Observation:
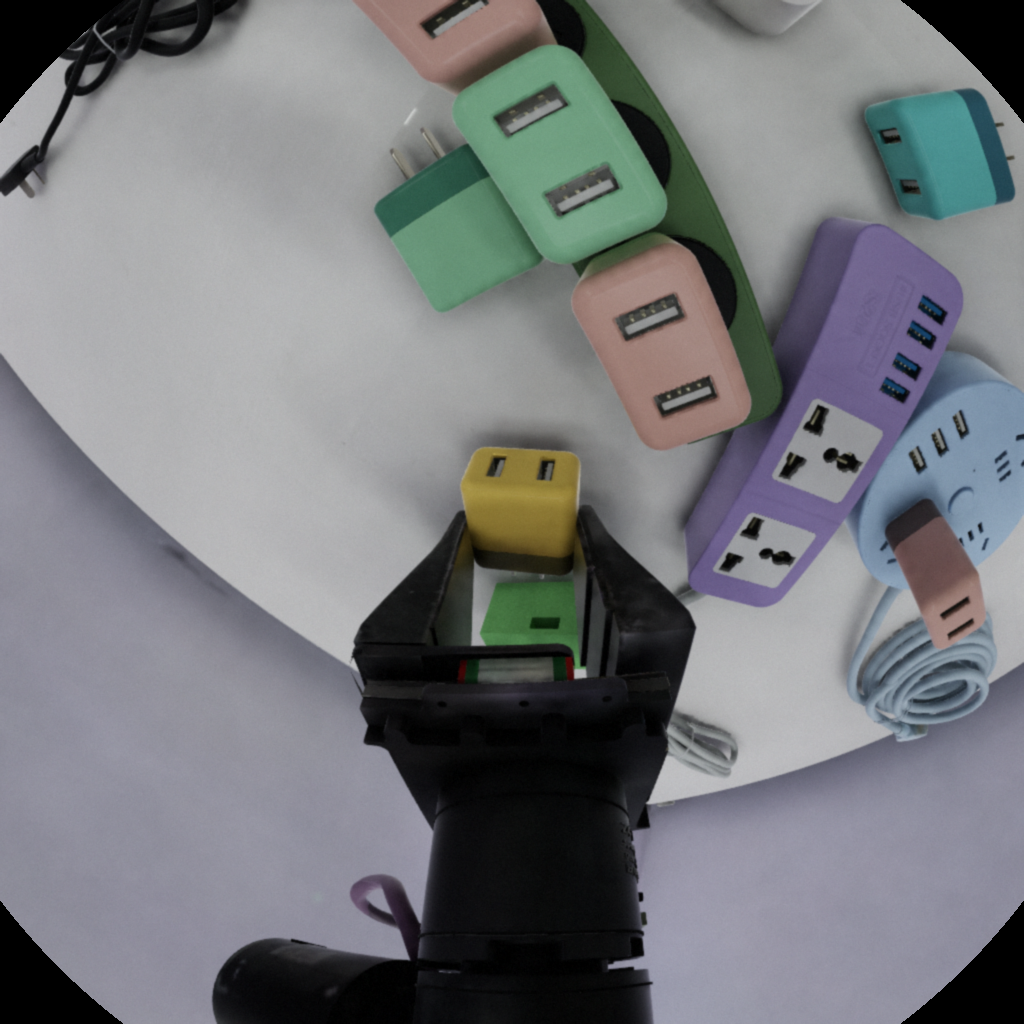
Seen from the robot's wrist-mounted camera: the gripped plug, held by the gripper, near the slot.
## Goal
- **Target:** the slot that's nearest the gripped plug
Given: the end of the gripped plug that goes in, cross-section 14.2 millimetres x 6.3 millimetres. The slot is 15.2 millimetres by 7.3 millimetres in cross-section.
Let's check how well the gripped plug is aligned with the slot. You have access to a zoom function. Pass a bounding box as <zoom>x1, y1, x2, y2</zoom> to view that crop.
<zoom>410, 460, 640, 690</zoom>
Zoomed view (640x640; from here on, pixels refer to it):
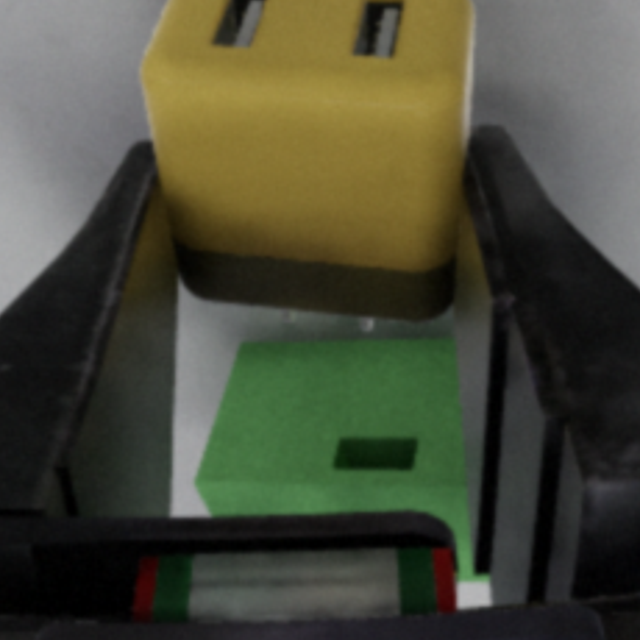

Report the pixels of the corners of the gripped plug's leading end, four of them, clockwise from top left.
(289, 301), (374, 310), (370, 335), (283, 326)

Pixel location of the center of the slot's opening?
(375, 453)

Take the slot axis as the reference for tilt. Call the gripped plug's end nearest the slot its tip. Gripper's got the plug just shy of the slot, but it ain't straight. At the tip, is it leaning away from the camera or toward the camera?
Away

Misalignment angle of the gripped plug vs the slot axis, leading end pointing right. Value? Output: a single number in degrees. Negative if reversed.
-9

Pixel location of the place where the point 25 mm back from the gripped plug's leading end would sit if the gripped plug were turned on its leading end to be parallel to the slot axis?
(290, 203)

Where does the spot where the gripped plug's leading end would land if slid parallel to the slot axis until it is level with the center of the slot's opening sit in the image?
(375, 452)

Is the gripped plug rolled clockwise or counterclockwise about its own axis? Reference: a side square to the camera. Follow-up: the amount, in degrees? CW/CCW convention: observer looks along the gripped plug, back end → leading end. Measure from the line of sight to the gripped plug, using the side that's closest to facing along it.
13 deg clockwise

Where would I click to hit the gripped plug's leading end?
(329, 318)

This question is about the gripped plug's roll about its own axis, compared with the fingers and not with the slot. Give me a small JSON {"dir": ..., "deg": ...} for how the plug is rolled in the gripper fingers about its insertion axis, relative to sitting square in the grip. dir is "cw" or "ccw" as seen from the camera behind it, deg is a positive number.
{"dir": "cw", "deg": 11}

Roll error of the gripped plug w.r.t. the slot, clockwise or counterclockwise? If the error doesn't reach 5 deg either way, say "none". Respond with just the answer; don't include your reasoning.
none

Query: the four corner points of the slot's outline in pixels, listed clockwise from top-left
(339, 437), (418, 438), (412, 470), (331, 469)

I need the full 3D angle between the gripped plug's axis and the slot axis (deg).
13
